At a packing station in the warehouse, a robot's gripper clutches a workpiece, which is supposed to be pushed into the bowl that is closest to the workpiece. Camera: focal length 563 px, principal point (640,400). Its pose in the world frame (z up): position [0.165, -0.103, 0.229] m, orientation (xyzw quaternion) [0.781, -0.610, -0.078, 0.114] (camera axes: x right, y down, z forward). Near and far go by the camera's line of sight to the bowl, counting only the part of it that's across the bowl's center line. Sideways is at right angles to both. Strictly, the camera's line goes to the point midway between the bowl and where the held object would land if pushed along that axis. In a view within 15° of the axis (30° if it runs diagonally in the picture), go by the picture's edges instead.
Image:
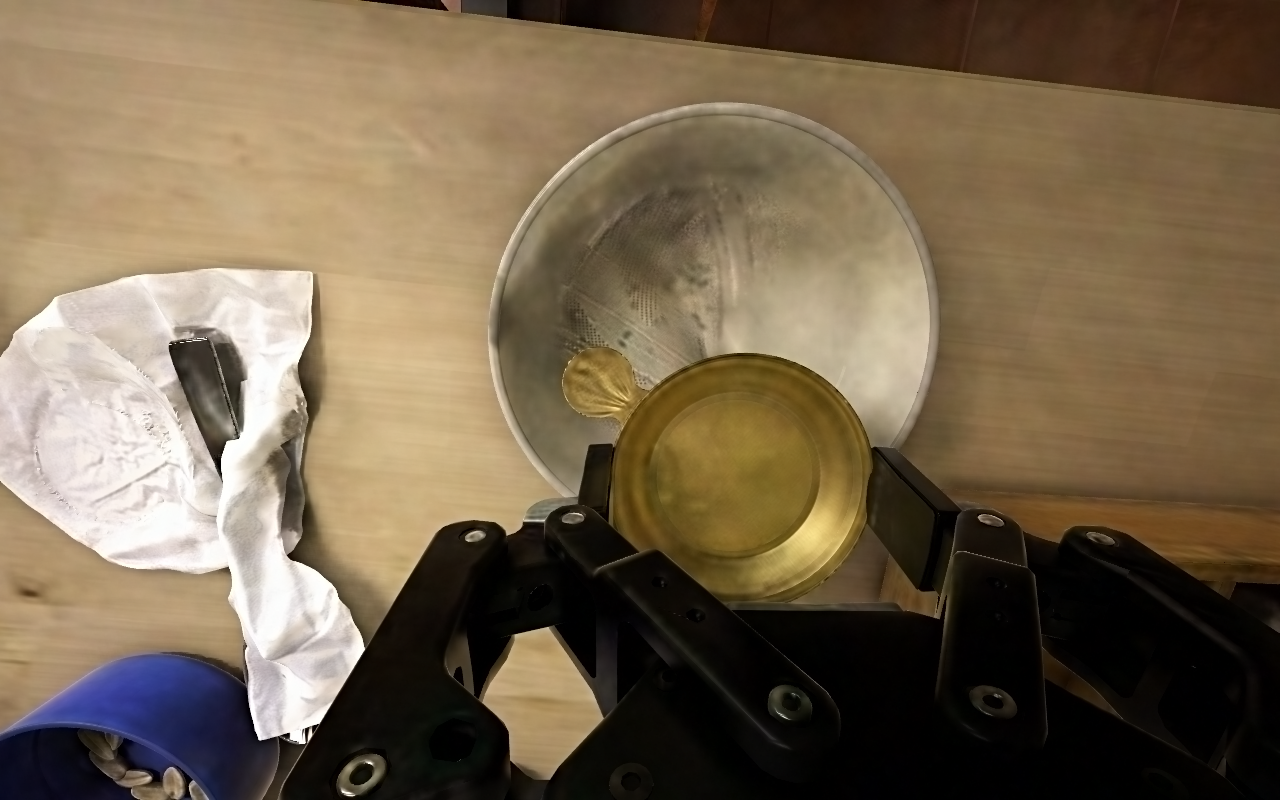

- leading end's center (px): (734,476)
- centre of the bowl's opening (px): (716,352)
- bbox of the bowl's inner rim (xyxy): [498, 114, 931, 541]
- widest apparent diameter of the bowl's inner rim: 438 px
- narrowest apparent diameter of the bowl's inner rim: 420 px
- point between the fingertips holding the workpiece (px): (732,463)
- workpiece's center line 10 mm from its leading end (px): (740,486)
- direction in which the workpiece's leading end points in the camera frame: [-0.02, -0.15, 0.99]
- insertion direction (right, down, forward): [-0.02, -0.27, 0.96]
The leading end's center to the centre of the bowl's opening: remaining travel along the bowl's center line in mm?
Unclear from nearly end-on: about 18 to 37 mm. A look from the side would help.
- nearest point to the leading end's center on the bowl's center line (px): (727,366)
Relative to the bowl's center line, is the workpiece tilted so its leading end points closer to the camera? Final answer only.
no
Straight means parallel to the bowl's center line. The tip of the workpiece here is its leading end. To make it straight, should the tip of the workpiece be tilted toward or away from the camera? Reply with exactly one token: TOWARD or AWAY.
TOWARD
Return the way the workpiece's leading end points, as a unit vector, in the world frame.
[-0.12, -0.02, -0.99]
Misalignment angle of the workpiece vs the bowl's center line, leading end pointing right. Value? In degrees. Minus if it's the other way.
-4
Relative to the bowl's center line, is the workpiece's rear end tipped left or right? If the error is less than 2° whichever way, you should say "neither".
right
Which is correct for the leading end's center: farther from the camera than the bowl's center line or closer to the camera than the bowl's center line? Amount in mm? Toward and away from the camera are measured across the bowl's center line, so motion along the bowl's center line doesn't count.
farther, 30.9 mm
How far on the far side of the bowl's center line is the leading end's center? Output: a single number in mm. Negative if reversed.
30.9
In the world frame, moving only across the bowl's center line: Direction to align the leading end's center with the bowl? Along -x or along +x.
+x
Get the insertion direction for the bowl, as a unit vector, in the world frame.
[0.00, 0.00, -1.00]
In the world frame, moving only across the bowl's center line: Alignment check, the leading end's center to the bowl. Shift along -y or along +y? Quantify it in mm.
+y, 11.6 mm
